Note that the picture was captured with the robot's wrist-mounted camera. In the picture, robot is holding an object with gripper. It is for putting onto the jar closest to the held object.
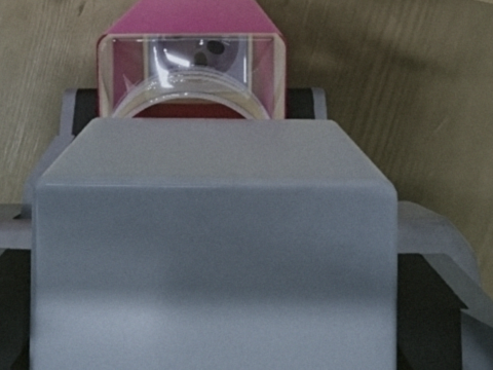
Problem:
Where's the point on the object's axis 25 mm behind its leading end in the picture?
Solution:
(212, 342)
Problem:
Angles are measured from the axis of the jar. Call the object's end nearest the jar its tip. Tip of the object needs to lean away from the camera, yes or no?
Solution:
No
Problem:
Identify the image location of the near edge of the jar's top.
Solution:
(190, 91)
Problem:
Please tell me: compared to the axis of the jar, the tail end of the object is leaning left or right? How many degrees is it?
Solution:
Left, 1 degree
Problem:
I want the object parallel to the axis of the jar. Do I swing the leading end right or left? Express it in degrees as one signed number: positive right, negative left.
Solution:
-1
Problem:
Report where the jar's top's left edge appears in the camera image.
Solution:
(90, 184)
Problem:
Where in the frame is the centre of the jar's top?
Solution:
(188, 185)
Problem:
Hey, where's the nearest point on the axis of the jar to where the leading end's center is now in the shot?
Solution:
(187, 195)
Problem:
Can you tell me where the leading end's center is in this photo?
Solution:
(212, 244)
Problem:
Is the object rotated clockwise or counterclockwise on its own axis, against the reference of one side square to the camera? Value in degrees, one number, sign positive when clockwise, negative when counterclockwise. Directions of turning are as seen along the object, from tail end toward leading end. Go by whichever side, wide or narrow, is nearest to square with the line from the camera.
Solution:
+1
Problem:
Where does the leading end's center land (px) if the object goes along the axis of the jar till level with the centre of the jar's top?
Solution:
(212, 233)
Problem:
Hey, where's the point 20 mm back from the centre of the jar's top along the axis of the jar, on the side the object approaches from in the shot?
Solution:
(184, 251)
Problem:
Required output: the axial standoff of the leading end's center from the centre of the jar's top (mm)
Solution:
3.4 mm
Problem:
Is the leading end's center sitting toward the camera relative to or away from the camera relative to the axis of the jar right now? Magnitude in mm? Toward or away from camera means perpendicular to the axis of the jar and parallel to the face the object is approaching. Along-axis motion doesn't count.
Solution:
Away, 11.4 mm
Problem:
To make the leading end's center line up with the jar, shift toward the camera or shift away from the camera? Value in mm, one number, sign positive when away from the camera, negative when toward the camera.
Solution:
-11.4
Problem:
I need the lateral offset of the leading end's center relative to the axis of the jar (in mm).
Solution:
12.7 mm
